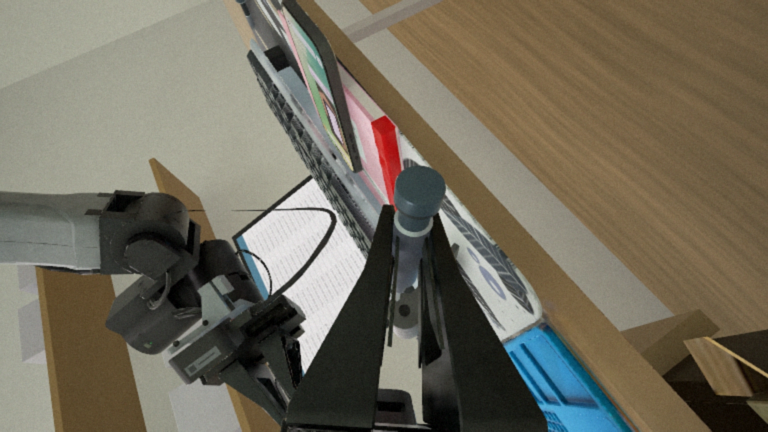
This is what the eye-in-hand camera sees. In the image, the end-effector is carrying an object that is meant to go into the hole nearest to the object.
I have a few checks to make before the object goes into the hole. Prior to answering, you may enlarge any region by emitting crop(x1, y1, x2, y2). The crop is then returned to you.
crop(360, 260, 460, 360)
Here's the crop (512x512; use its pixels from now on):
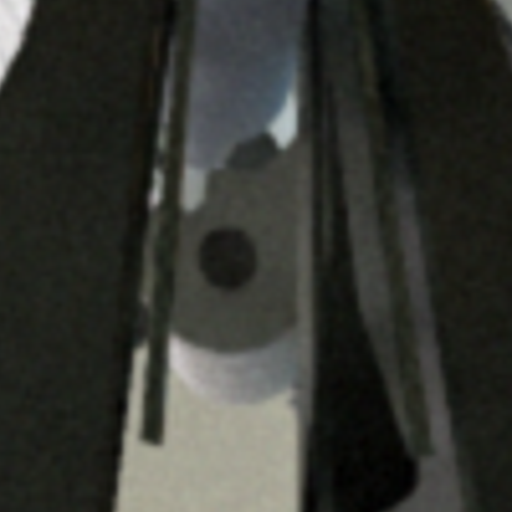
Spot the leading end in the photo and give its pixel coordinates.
x=188, y=209
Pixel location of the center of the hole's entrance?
x=227, y=258
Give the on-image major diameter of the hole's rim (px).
62
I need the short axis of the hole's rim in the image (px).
61
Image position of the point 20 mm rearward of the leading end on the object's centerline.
x=202, y=142
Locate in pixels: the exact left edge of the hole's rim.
x=196, y=258
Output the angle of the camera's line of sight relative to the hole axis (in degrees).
12
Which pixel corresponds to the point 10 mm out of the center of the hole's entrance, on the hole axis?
x=224, y=240
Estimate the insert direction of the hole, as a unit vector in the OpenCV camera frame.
[0.09, 0.45, 0.89]
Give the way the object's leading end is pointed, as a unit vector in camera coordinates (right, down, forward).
[-0.04, 0.54, 0.84]
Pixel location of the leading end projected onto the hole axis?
x=215, y=192
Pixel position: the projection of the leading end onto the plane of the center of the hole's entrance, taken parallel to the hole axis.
x=203, y=272
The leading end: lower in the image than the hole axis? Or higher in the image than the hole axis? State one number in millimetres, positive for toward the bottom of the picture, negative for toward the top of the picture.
2
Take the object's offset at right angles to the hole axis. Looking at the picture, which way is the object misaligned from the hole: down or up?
Down
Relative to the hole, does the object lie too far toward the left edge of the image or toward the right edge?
It lies too far toward the left edge.
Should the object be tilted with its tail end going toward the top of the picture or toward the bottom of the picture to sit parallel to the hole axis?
down
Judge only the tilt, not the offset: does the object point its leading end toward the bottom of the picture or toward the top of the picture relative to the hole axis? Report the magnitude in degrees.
6° down
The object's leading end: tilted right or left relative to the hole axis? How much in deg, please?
7° left
